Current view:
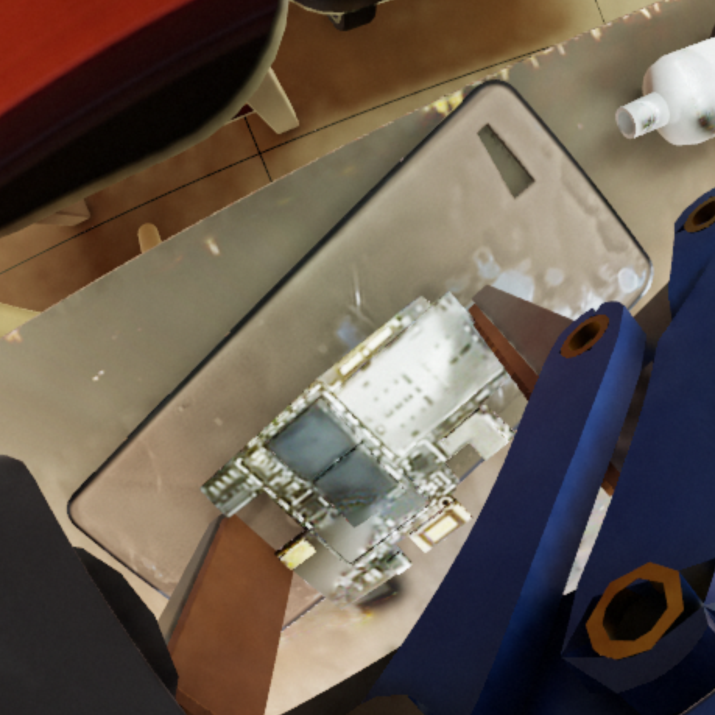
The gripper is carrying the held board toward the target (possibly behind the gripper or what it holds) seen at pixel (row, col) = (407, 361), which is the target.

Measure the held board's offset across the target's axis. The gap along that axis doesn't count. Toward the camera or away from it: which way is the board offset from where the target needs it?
Away
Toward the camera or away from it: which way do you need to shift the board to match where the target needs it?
Toward
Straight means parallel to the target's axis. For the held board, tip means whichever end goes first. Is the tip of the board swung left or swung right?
It's swung right.
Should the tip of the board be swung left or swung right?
It should be swung left.
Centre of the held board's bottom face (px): (383, 465)
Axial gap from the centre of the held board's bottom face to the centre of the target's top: 24.1 mm
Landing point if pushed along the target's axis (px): (366, 420)
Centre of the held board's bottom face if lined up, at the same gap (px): (377, 451)
